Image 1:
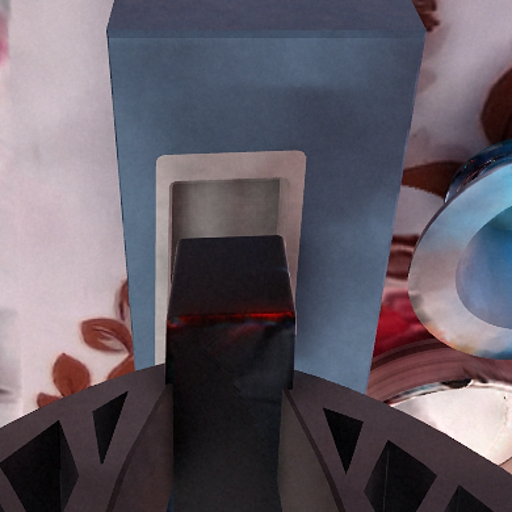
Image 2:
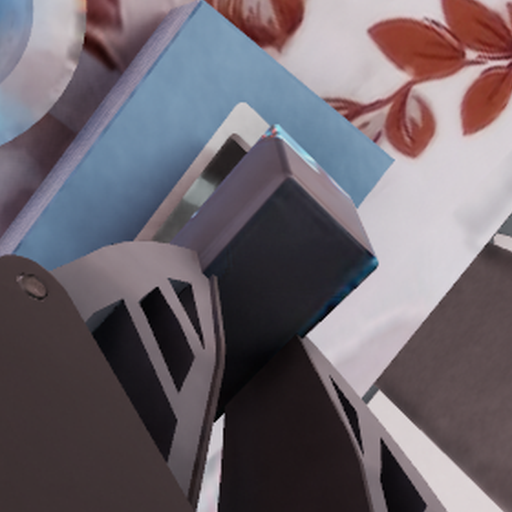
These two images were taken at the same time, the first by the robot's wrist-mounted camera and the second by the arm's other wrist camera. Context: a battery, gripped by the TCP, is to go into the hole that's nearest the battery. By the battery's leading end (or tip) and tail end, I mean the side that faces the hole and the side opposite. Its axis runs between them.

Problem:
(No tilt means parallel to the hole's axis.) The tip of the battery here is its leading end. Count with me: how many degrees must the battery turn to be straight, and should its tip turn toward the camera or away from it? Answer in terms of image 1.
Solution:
15 degrees, toward the camera.
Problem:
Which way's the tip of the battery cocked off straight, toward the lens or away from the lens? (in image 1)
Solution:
Away
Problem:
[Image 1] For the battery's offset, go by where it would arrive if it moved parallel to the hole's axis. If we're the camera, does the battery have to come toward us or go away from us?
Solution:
toward us
